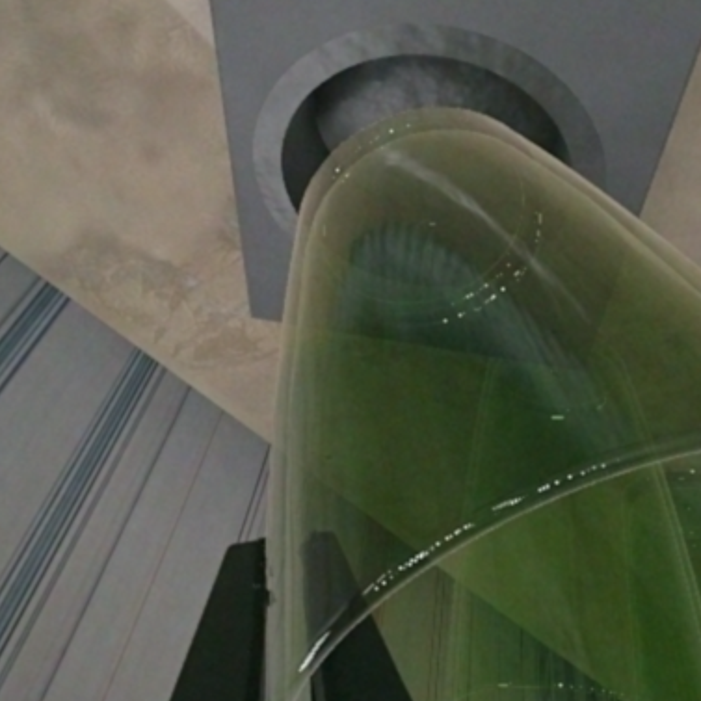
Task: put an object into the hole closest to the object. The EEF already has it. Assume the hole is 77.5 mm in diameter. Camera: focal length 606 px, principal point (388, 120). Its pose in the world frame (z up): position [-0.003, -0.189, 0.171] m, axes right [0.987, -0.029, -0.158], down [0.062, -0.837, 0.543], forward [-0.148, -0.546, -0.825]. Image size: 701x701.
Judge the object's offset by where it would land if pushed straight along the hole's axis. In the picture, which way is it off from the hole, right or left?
right

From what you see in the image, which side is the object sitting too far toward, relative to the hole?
The right

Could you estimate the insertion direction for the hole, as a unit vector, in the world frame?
[0.00, 0.00, -1.00]

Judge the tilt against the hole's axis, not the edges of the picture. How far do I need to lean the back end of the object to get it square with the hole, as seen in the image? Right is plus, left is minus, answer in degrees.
-20°

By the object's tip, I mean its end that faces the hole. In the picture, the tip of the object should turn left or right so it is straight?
right

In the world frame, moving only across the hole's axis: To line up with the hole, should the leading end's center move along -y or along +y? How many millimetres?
0 mm

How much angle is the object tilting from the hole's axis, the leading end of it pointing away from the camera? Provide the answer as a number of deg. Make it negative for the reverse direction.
9

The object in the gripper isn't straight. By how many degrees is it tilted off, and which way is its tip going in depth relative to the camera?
9°, tip away from the camera

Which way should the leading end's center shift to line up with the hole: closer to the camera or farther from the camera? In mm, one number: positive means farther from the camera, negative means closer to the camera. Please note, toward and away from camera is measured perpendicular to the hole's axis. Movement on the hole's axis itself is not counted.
0

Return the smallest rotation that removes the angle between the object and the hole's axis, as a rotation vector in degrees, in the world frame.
[6, -21, 0]
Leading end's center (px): (422, 217)
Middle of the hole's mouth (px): (422, 185)
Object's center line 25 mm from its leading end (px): (452, 285)
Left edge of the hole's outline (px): (280, 159)
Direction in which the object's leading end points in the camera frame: [-0.21, -0.43, 0.88]
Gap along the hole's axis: 12 mm
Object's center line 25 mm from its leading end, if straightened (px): (409, 296)
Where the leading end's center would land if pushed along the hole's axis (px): (427, 186)
